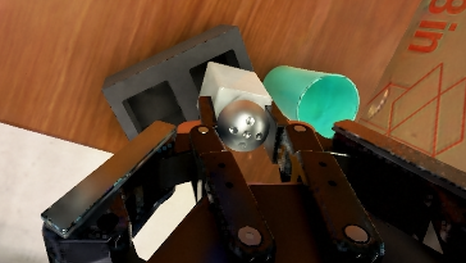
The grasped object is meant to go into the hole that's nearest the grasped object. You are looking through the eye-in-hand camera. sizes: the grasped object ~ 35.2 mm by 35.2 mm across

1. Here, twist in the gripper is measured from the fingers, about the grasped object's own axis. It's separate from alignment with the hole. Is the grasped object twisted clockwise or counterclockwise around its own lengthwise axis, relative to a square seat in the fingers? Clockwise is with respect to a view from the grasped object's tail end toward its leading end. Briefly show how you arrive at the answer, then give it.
Across its leading end, its midline runs from (202, 84) to (249, 95)
Square in the fingers, that would run from (201, 90) to (250, 89)
So it's rolled about 15° clockwise
Answer: Clockwise
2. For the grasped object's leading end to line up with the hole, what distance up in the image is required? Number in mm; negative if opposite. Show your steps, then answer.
Leading end at (225, 89), hole at (219, 80)
Gap along the axis ≈ 6.4 mm
Pushed straight in, it lands at (222, 87)
Its miss has a component of 6.9 px down in the image
Scale that way ≈ 1.31 px/mm
Offset = 6.9 / 1.31 = 5.3 mm
Answer: 5.3
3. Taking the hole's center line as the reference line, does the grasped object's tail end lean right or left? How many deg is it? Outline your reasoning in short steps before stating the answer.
Leading end at (225, 89)
50 mm back along its center line: (236, 113)
If it were straight, that would be at (255, 112)
The difference has a component of 17.5 px left
At about 1.7 px/mm, that's 17.5 / 1.7 = 10.3 mm
Its tail end leans asin(10.3 / 50) = 12° that way, so its leading end points right
Answer: Left, 12°
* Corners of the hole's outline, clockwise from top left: (188, 69), (233, 48), (249, 91), (206, 112)
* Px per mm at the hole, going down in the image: 1.3
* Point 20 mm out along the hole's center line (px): (229, 87)
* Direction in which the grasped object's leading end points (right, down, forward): [0.02, -0.24, 0.97]
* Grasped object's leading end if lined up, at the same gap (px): (222, 82)
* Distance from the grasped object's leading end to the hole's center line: 5.8 mm
